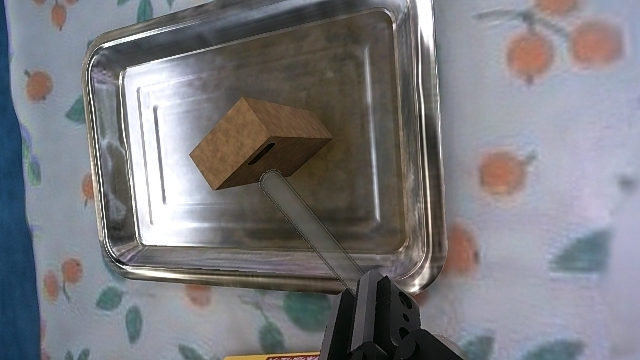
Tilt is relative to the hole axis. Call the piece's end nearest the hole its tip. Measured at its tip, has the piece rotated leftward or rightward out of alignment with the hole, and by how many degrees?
Leftward, 5°

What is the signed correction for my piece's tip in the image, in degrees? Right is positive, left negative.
5°

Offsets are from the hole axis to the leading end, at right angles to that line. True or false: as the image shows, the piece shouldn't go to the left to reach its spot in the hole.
True
